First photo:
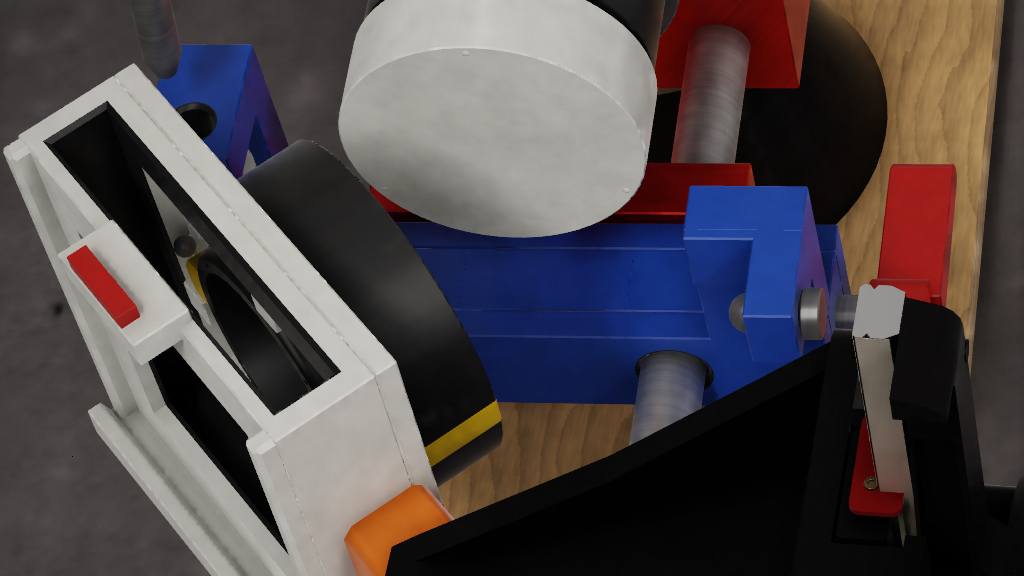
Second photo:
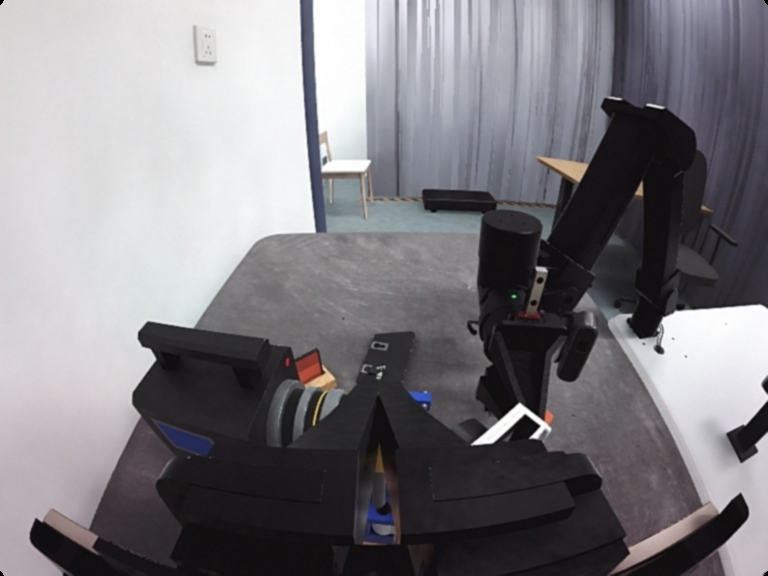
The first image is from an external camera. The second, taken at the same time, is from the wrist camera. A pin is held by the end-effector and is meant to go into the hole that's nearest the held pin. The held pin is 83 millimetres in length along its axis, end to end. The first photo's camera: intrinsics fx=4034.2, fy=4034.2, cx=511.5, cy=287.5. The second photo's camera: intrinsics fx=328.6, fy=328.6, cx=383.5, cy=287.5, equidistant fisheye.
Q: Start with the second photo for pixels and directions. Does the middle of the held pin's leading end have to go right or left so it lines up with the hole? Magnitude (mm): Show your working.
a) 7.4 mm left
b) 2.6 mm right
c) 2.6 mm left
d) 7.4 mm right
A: Lower end at (378, 505), hole at (383, 508)
Gap along the axis ≈ 11.9 mm
Pushed straight in, it lands at (379, 511)
Its miss has a component of 4.5 px left
Scale that way ≈ 1.73 px/mm
Offset = 4.5 / 1.73 = 2.6 mm
Final answer: b
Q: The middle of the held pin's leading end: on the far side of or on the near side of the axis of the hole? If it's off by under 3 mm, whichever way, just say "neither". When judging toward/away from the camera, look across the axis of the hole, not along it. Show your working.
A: The second photo: lower end at (378, 505), hole at (383, 508)
The first photo: lower end at (165, 70), hole at (191, 123)
Let g be the gap along the axis, d the offset away from the second photo's camera, and s the offset to the right in the second photo
s ≈ -2.6 mm
In the second photo it looks 2.0 mm out along the axis: 0.3 g + 0.95 d + 0.02 s = 2.0
In the first photo it looks 10.1 mm out along the axis: 0.66 g - 0.21 d - 0.72 s = 10.1
Solving: g = 12.0 mm, d = -1.6 mm
Final answer: neither
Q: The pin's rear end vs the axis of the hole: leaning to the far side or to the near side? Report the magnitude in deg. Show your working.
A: Lower end at (378, 505)
50 mm back along its center line: (377, 460)
If it were straight, that would be at (375, 470)
The difference has a component of 10.0 px to the far side
At about 2.02 px/mm, that's 10.0 / 2.02 = 5.0 mm
Its rear end leans asin(5.0 / 50) = 6° that way, so its lower end points to the near side
Final answer: Far side, 6°
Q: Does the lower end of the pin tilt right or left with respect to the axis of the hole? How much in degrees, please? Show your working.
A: Lower end at (378, 505)
50 mm back along its center line: (377, 460)
If it were straight, that would be at (375, 470)
The difference has a component of 2.6 px right
At about 2.34 px/mm, that's 2.6 / 2.34 = 1.1 mm
Its rear end leans asin(1.1 / 50) = 1° that way, so its lower end points left
Final answer: Left, 1°
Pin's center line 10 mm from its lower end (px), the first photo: (157, 34)
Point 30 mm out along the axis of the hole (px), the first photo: (149, 14)
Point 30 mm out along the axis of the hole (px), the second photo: (382, 491)
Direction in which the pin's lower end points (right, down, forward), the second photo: [-0.01, 0.88, 0.47]
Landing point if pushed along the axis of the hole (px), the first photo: (182, 113)
